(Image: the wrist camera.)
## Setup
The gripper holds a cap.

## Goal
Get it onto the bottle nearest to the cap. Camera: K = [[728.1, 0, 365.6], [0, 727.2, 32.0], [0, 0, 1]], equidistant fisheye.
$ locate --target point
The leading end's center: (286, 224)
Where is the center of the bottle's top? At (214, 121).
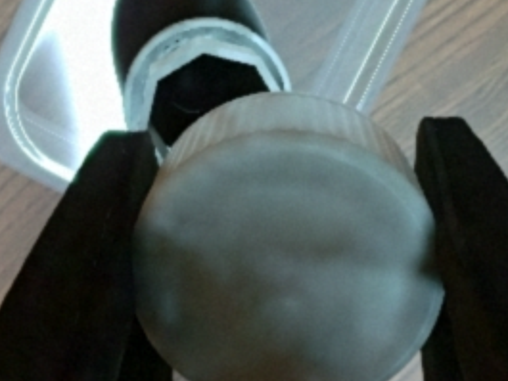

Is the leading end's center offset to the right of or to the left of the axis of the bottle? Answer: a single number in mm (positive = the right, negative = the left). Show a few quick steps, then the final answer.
Leading end at (286, 224), bottle at (214, 121)
Gap along the axis ≈ 37.1 mm
Pushed straight on, it lands at (245, 143)
Its miss has a component of 30.9 px to the right
Scale that way ≈ 6.36 px/mm
Offset = 30.9 / 6.36 = 4.9 mm
Answer: +4.9
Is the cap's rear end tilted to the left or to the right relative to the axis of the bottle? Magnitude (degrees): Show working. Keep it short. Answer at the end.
Leading end at (286, 224)
10 mm back along its center line: (286, 262)
If it were straight, that would be at (304, 259)
The difference has a component of 18.0 px to the left
At about 10.33 px/mm, that's 18.0 / 10.33 = 1.7 mm
Its rear end leans asin(1.7 / 10) = 10° that way, so its leading end points to the right
Answer: Left, 10°
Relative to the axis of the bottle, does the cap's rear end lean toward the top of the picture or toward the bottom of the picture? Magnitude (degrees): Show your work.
Leading end at (286, 224)
10 mm back along its center line: (286, 262)
If it were straight, that would be at (304, 259)
The difference has a component of 2.4 px toward the bottom of the picture
At about 9.46 px/mm, that's 2.4 / 9.46 = 0.3 mm
Its rear end leans asin(0.3 / 10) = 2° that way, so its leading end points toward the top of the picture
Answer: Down, 2°
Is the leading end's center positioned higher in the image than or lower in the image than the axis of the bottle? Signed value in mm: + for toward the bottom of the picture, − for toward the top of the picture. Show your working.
Leading end at (286, 224), bottle at (214, 121)
Gap along the axis ≈ 37.1 mm
Pushed straight on, it lands at (245, 143)
Its miss has a component of 23.5 px toward the bottom of the picture
Scale that way ≈ 6.23 px/mm
Offset = 23.5 / 6.23 = 3.8 mm
Answer: +3.8
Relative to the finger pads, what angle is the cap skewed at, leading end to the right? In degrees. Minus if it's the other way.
0
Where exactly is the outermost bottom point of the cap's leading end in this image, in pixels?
(291, 341)
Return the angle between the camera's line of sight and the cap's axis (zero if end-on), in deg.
22°
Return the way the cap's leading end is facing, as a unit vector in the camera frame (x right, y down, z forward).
[-0.10, -0.12, 0.99]
